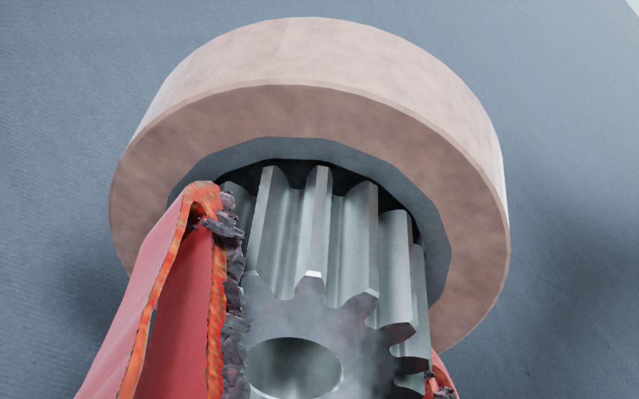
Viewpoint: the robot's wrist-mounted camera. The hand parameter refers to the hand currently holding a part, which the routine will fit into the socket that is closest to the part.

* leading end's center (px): [303, 258]
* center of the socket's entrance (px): [304, 255]
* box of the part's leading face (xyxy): [184, 163, 423, 336]
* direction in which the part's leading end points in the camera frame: [0.05, -0.62, 0.78]
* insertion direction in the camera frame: [0.13, -0.63, 0.76]
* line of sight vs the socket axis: 45°
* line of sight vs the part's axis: 43°
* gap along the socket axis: 4 mm
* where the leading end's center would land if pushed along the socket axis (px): [306, 242]
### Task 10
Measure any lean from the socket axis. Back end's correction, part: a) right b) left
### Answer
b
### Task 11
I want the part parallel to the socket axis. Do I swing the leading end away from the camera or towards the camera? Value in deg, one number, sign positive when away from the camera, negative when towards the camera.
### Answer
-2
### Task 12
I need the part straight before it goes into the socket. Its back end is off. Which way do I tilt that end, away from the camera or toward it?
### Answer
Away from the camera.
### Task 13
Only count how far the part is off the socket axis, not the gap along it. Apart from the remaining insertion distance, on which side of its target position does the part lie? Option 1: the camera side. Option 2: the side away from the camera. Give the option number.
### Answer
1
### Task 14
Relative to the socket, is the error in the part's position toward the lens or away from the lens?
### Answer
Toward the lens
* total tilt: 4°
